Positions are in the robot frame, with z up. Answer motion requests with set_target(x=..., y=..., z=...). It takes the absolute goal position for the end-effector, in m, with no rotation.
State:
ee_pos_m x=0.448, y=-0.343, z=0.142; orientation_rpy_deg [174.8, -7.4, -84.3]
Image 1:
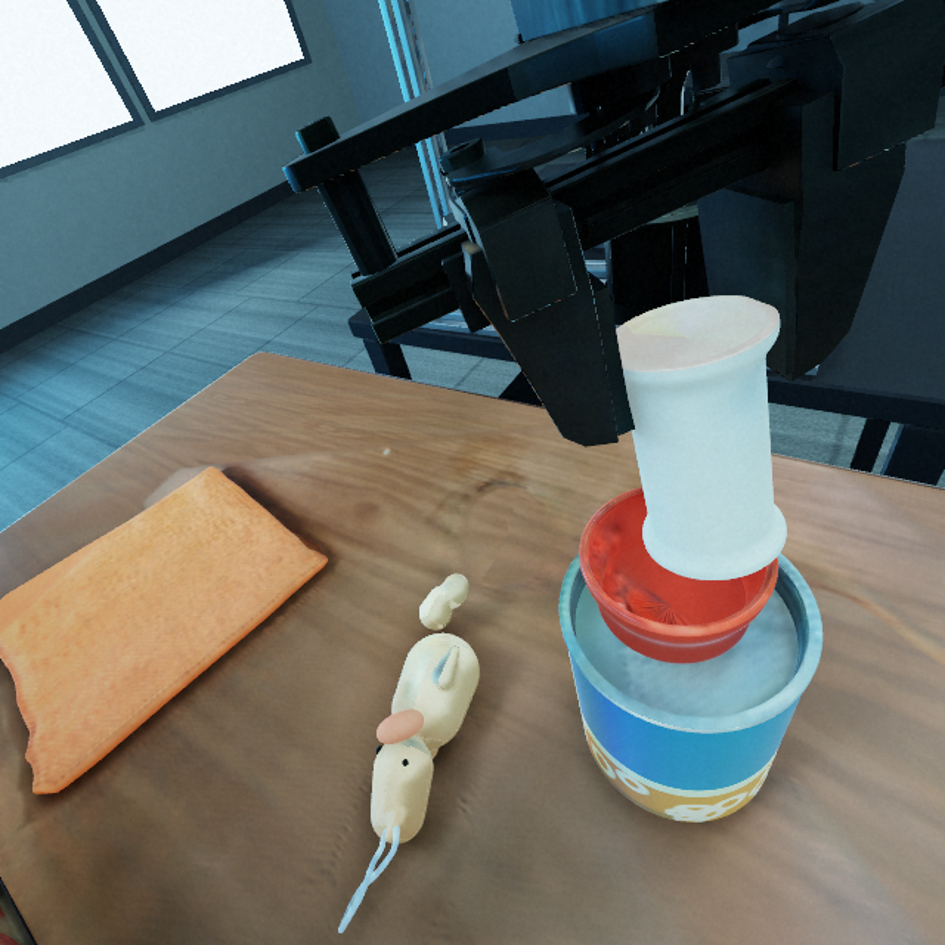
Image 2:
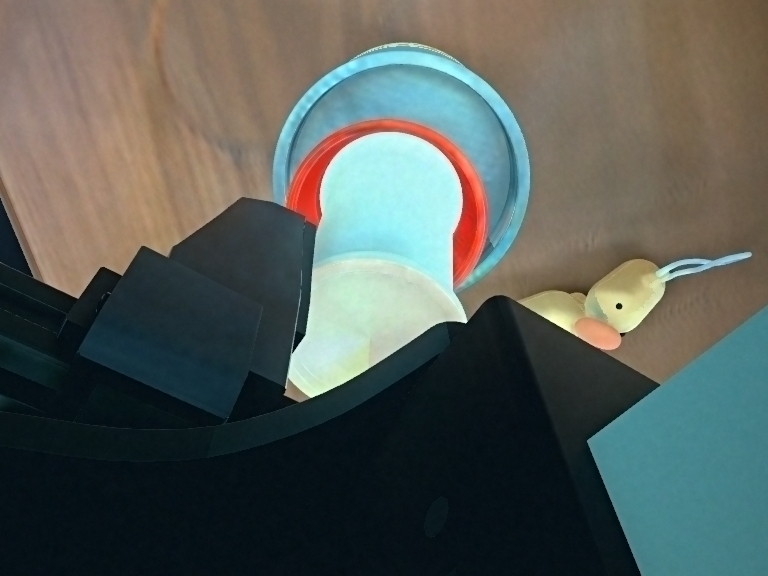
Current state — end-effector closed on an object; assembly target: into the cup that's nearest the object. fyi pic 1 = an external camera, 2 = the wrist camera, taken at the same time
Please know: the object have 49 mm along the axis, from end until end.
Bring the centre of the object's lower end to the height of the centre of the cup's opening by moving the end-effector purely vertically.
set_target(x=0.448, y=-0.343, z=0.127)
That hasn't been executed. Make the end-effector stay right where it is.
set_target(x=0.448, y=-0.343, z=0.142)
